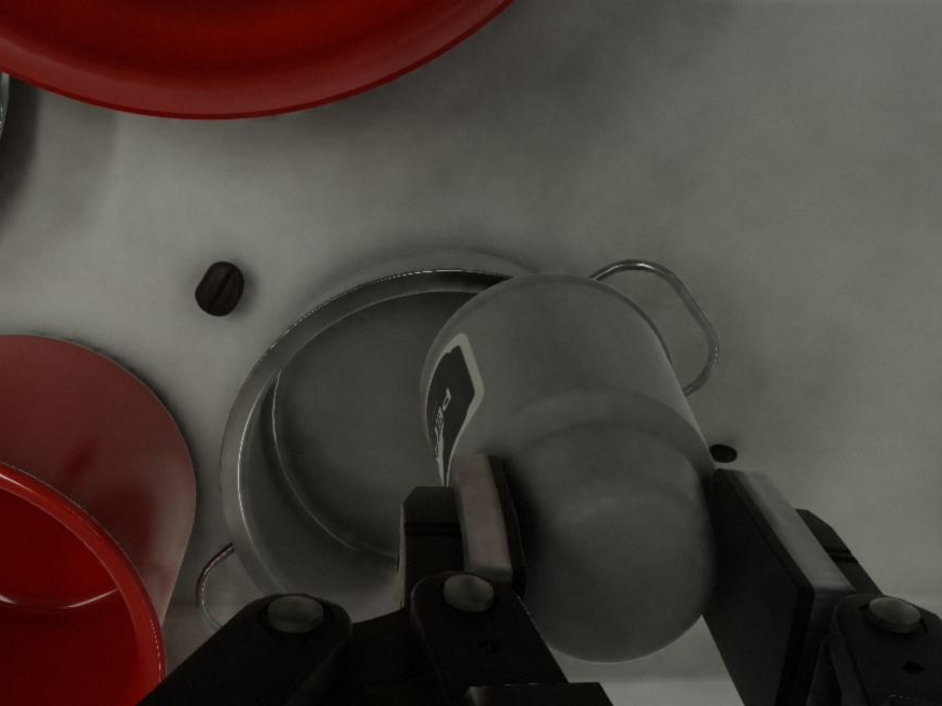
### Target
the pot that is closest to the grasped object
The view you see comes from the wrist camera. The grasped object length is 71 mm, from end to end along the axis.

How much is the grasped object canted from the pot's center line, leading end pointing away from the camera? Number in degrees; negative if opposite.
1

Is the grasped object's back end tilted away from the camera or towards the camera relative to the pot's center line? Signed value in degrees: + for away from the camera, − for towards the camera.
-1

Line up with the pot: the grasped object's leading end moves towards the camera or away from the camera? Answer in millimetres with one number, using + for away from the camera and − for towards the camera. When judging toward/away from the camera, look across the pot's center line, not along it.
29

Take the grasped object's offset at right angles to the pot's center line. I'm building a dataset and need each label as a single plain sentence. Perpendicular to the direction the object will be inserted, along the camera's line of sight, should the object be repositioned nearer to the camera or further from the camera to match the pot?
It should be repositioned further from the camera.

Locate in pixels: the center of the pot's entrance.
[443, 487]

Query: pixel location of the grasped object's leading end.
[545, 393]

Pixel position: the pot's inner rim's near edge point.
[398, 293]

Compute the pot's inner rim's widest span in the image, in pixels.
412 px

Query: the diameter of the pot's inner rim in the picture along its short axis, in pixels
369 px

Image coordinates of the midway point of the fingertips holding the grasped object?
[593, 523]

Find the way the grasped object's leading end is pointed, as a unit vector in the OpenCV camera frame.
[-0.01, -0.37, 0.93]

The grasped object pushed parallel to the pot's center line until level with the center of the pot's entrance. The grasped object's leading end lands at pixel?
[527, 344]
